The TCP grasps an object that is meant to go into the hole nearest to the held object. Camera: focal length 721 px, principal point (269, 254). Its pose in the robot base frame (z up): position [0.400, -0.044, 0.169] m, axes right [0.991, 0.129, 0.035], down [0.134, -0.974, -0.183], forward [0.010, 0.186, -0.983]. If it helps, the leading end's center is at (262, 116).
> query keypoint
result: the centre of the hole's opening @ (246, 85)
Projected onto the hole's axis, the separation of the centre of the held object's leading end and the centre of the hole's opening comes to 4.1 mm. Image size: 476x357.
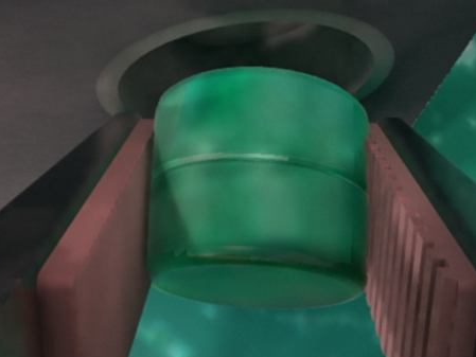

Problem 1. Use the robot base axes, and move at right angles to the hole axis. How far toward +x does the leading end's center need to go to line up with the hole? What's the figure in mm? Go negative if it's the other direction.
-2
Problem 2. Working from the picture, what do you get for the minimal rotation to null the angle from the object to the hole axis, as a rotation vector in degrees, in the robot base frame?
[4, 1, 11]
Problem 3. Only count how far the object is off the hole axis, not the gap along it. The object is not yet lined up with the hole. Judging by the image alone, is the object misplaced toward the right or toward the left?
Toward the right
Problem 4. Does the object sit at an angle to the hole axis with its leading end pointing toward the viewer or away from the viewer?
Away
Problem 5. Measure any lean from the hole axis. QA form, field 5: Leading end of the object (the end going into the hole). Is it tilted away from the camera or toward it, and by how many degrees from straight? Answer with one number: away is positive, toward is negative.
5.4°
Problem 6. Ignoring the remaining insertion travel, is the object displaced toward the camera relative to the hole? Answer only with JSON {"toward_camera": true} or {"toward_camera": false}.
{"toward_camera": false}
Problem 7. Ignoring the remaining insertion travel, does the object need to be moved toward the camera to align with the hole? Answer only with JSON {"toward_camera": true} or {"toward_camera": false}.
{"toward_camera": true}
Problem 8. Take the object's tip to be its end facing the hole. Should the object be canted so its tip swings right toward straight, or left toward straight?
Left
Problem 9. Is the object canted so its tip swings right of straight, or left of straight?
Right
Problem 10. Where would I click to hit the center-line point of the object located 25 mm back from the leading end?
(252, 278)
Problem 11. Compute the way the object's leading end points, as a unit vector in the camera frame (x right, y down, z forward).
[0.06, -0.96, 0.26]
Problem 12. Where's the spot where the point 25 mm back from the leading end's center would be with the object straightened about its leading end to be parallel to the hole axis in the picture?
(285, 280)
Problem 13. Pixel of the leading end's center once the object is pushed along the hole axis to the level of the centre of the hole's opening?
(259, 90)
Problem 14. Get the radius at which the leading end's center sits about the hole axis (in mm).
3 mm
